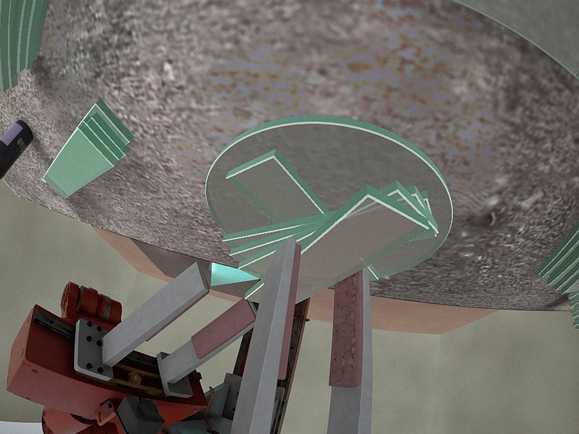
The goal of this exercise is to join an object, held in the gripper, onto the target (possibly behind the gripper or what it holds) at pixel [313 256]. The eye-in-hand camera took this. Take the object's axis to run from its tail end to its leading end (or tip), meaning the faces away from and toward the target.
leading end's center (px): (309, 269)
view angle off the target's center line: 64 degrees
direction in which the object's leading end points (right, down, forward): [0.13, -0.79, 0.61]
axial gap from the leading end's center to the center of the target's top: 7.3 mm
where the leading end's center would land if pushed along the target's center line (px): (312, 256)
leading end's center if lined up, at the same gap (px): (310, 269)
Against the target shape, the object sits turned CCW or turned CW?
CCW
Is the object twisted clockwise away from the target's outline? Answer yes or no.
No
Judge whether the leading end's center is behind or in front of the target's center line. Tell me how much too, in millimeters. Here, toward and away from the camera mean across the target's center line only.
in front, 0.2 mm
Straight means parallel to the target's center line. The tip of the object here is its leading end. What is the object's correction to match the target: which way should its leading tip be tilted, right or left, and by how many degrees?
Right, 5 degrees
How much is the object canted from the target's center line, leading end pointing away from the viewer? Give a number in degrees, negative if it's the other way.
3
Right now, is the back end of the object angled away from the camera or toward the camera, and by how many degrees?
Toward the camera, 3 degrees
